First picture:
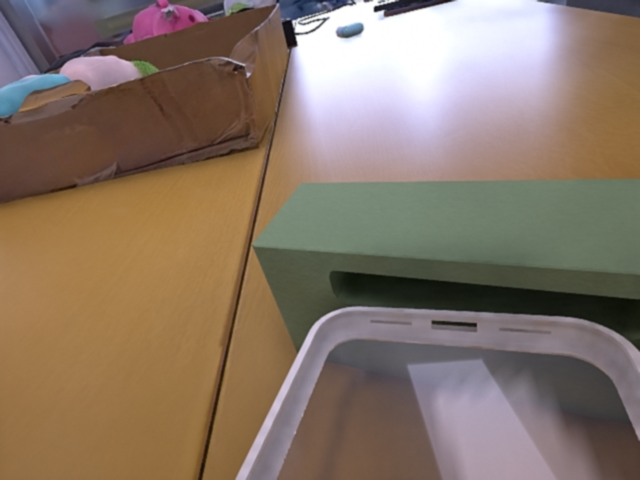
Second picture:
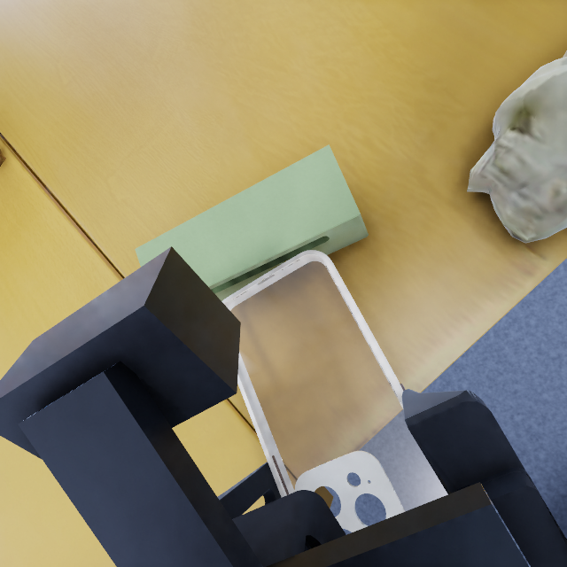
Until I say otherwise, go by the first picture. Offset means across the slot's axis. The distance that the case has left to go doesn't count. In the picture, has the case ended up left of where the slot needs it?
Yes
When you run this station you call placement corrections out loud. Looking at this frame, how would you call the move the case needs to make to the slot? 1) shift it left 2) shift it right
2
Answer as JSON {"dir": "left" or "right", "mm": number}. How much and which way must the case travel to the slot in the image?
{"dir": "right", "mm": 2.5}
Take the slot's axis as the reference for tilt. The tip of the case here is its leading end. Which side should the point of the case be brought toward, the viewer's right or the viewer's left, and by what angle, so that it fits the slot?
The viewer's right, 5°
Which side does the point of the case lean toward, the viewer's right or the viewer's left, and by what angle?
The viewer's left, 5°
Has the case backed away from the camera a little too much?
Yes
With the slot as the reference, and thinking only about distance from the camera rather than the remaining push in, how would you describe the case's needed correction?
Closer to the camera
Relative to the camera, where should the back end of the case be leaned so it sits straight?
Away from the camera
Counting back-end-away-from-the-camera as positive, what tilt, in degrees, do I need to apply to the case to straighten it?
11 degrees
